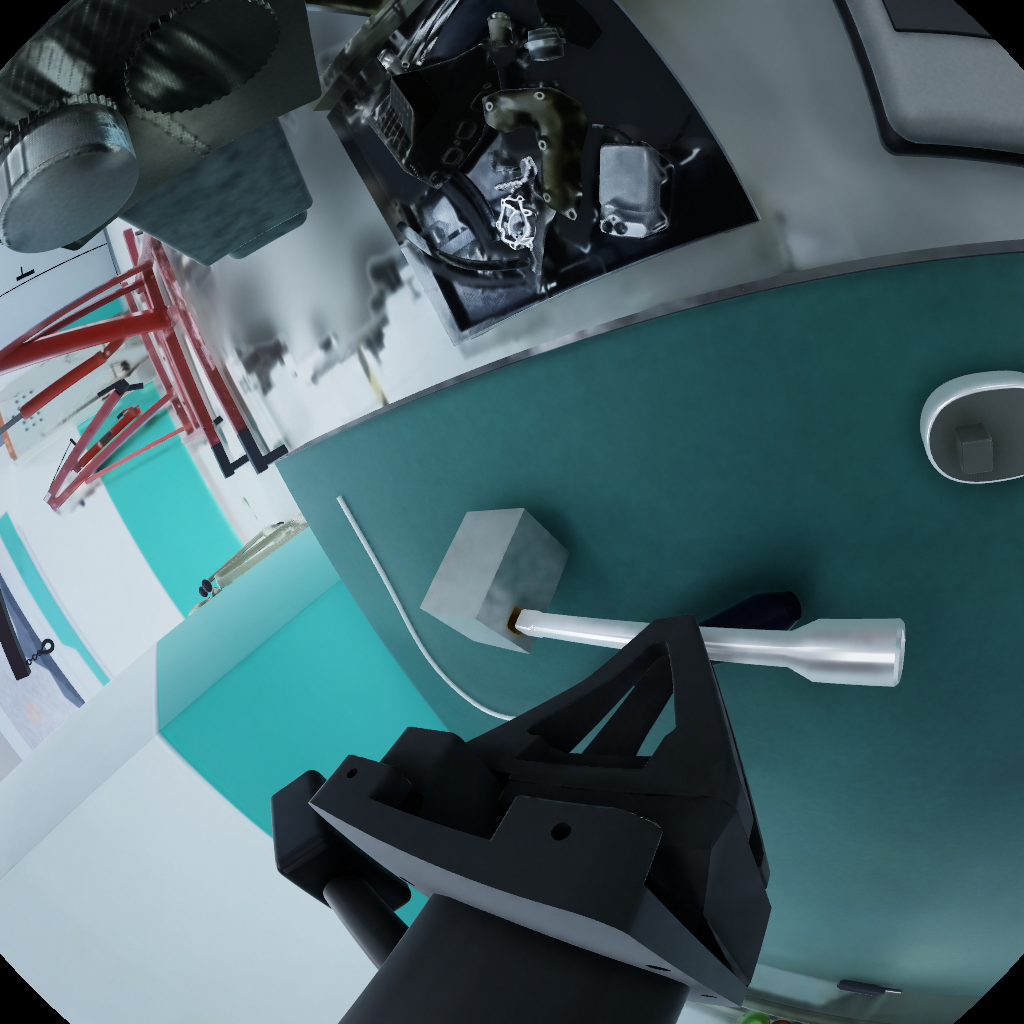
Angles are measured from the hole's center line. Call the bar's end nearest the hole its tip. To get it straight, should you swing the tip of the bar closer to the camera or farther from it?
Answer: closer

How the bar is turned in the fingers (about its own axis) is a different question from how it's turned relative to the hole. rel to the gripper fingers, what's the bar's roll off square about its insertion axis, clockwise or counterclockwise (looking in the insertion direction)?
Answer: counterclockwise

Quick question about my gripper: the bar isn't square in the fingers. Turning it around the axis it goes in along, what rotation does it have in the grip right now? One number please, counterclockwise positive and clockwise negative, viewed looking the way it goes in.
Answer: 24°

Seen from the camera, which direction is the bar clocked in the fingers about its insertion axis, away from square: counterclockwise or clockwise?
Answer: counterclockwise
